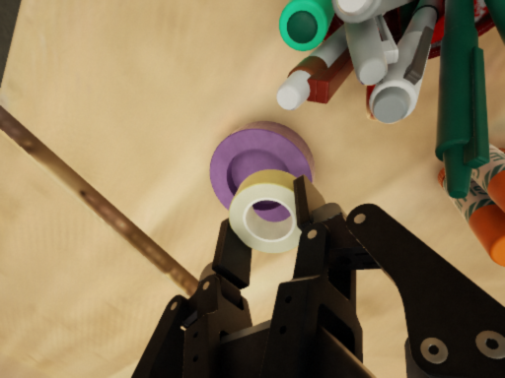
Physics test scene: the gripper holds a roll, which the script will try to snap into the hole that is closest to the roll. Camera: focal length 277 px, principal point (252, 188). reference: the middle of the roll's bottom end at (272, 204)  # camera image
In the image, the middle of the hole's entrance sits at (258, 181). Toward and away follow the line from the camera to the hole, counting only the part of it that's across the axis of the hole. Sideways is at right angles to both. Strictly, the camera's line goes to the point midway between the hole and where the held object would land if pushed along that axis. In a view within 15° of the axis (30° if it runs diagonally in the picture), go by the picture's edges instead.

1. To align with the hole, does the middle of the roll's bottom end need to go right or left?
Left
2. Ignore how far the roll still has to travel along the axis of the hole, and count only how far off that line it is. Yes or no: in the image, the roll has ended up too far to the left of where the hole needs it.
No
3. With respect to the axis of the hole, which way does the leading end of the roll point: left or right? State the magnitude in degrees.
5 degrees left
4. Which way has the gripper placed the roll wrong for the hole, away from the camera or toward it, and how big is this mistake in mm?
Toward the camera, 14.7 mm.
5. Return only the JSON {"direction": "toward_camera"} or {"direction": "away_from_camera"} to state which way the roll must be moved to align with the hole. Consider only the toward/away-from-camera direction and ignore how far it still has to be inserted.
{"direction": "away_from_camera"}
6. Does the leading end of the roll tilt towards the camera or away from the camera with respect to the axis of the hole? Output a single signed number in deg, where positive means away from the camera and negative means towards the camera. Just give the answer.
2
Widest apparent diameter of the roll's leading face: 76 px
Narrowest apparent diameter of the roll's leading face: 65 px
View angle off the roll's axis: 31 degrees
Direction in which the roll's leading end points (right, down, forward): [0.19, -0.45, 0.87]
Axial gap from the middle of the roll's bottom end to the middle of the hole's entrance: 0.0418 m
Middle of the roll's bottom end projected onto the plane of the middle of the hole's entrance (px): (285, 176)
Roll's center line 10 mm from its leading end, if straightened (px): (269, 212)
